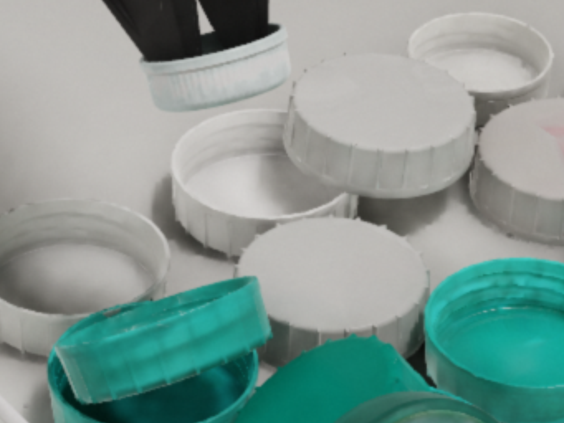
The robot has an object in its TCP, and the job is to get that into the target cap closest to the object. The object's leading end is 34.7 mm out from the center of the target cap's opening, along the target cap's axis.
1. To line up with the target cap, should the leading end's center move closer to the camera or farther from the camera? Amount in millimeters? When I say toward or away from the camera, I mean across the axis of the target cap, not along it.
Unclear from this view: probably between 6.0 mm closer and 8.0 mm farther. A closer look or another angle would help.
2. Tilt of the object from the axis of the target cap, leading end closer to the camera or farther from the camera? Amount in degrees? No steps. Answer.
Farther, 8 deg
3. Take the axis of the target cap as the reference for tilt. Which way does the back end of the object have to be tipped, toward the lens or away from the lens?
Away from the lens
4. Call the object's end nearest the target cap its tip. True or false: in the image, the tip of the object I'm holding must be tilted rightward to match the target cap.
True
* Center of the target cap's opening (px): (155, 311)
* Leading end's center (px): (223, 94)
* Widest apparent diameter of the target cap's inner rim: 204 px
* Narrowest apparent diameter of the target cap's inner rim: 20 px
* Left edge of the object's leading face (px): (155, 111)
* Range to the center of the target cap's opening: 54.6 cm
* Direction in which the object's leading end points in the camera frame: [0.24, 0.94, 0.23]
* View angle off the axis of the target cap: 85 deg
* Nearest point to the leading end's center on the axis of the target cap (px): (96, 138)
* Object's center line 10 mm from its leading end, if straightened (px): (206, 43)
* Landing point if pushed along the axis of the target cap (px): (283, 270)
